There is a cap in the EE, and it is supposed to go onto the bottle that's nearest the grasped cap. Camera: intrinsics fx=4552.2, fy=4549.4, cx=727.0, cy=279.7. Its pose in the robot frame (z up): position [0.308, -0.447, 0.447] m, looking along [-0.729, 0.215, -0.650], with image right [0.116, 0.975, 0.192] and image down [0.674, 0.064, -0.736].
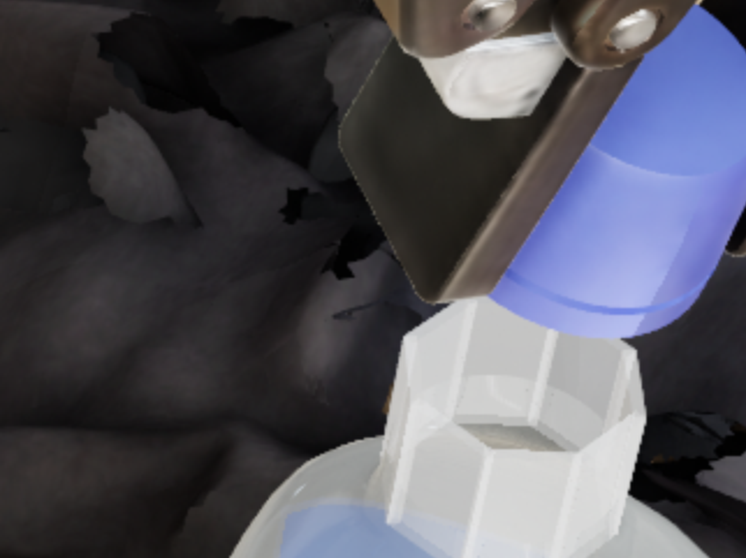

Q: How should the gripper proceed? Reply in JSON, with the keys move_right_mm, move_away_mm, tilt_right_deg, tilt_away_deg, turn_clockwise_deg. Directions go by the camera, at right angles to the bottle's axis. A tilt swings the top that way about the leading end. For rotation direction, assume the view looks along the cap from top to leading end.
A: {"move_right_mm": 0.2, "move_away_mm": 3.7, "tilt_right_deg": -13, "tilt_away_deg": 4, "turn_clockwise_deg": 0}

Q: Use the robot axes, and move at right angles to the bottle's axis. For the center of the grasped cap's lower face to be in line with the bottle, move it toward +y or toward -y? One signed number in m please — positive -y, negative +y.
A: -0.0011

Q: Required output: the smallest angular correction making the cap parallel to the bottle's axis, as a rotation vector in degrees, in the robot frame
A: [12, -7, 0]

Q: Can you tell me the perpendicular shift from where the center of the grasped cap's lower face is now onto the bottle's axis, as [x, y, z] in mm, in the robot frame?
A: [-3.5, 1.1, 0.0]

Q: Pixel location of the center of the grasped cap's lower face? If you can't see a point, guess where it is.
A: (559, 216)

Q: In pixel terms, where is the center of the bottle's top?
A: (525, 377)

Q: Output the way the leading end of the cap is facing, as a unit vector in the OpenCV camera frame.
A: [-0.40, 0.62, 0.68]

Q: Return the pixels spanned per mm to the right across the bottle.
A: 9.8

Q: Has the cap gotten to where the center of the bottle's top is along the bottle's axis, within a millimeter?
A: No

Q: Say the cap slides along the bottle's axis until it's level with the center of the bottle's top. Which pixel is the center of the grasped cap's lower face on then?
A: (517, 400)

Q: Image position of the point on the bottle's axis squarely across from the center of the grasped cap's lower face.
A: (566, 193)

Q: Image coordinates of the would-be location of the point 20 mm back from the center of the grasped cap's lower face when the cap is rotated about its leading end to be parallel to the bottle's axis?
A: (594, 59)
